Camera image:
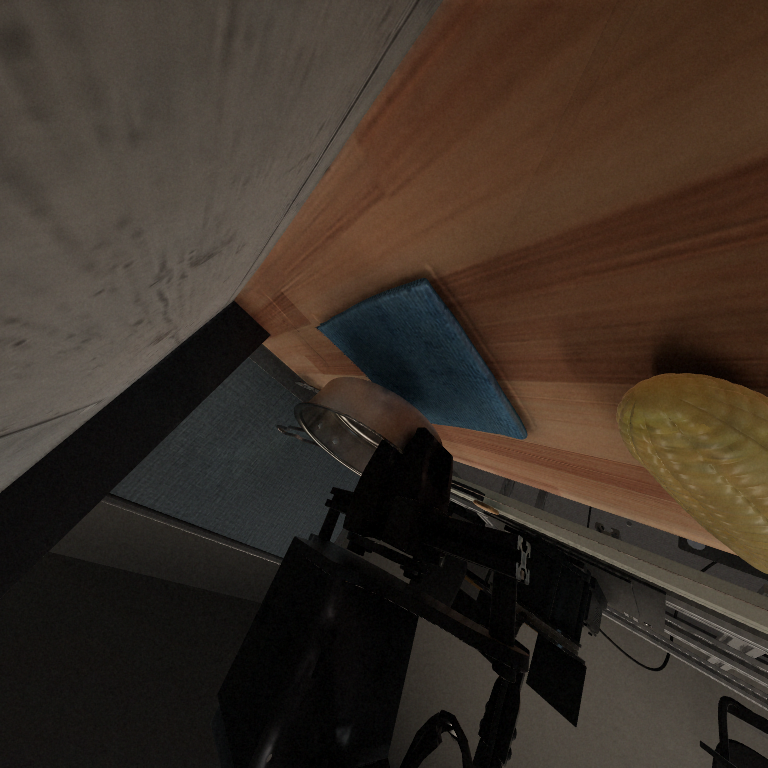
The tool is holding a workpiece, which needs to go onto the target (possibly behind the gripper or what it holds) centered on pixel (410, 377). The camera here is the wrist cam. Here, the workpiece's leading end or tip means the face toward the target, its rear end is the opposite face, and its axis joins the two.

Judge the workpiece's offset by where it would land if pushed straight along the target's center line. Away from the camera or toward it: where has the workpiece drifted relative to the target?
Away from it
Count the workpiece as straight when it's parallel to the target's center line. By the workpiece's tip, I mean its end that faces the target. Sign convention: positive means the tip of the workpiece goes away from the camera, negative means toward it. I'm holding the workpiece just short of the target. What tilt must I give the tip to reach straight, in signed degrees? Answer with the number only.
-9
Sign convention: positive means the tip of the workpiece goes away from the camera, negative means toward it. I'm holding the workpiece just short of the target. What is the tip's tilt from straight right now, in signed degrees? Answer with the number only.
9
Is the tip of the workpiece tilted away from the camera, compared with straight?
Yes
